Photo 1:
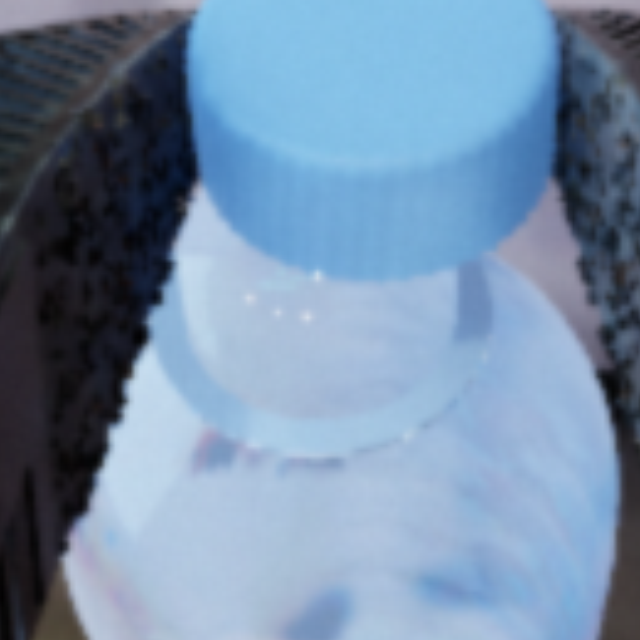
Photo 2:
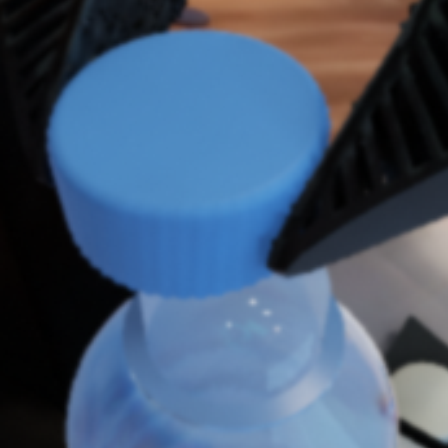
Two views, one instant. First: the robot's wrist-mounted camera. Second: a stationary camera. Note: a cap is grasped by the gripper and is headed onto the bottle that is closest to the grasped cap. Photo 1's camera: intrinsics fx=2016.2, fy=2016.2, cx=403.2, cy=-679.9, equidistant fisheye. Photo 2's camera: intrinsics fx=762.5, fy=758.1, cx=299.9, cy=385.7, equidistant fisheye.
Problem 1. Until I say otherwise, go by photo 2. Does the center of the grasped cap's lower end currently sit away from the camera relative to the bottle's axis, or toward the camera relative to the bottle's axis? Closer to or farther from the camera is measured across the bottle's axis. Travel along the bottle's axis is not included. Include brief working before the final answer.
Photo 2: leading end at [193, 193], bottle at [235, 284]
Photo 1: leading end at [376, 147], bottle at [316, 247]
Let g be the gap along the axis, d the offset away from photo 2's camera, and s the offset to the right in photo 2
s ≈ -5.1 mm
In photo 2 it looks 10.8 mm out along the axis: 0.62 g + 0.79 d + 0.03 s = 10.8
In photo 1 it looks 8.3 mm out along the axis: 0.59 g - 0.74 d - 0.32 s = 8.3
Solving: g = 14.5 mm, d = 2.5 mm
Answer: away

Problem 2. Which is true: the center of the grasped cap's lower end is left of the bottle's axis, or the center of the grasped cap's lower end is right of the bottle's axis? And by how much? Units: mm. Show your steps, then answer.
Leading end at [193, 193], bottle at [235, 284]
Gap along the axis ≈ 14.5 mm
Pushed straight on, it lands at [196, 270]
Its miss has a component of 38.8 px left
Scale that way ≈ 7.55 px/mm
Offset = 38.8 / 7.55 = 5.1 mm
Answer: left, 5.1 mm
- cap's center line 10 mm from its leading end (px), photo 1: [372, 66]
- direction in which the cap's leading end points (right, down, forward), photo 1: [0.02, 0.92, 0.40]
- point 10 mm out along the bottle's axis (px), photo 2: [236, 233]
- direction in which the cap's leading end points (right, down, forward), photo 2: [-0.06, 0.45, 0.89]
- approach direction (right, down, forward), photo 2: [-0.08, 0.51, 0.86]
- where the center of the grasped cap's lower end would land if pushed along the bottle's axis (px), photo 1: [379, 245]
